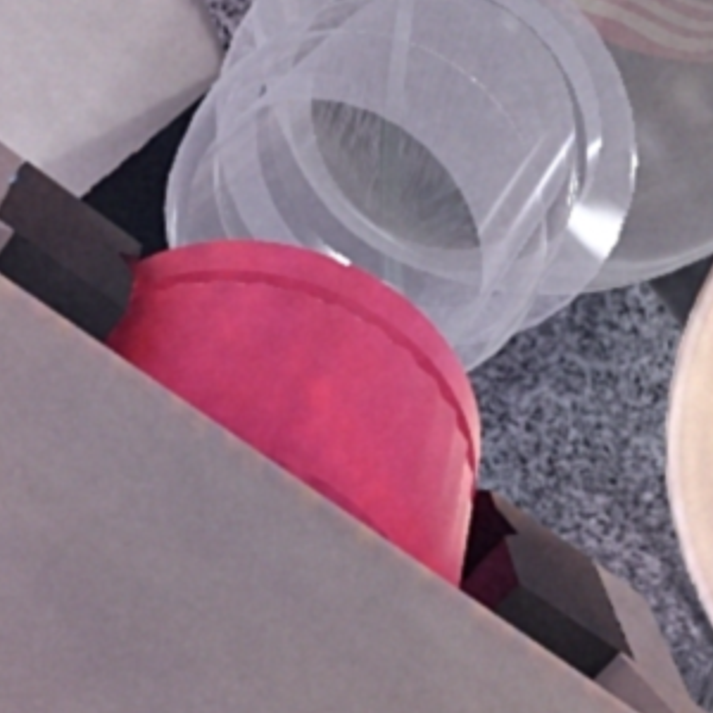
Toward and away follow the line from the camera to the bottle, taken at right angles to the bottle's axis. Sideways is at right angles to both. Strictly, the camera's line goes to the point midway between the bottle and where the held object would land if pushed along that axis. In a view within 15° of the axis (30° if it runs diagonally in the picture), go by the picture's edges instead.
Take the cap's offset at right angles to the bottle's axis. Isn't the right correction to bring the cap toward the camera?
Yes

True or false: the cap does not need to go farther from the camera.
True

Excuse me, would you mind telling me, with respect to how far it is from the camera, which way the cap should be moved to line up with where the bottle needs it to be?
Nearer the camera

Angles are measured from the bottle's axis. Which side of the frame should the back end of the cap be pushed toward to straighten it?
Left

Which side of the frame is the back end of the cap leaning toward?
Right

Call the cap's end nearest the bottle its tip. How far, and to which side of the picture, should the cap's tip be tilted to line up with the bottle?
13.0° to the right
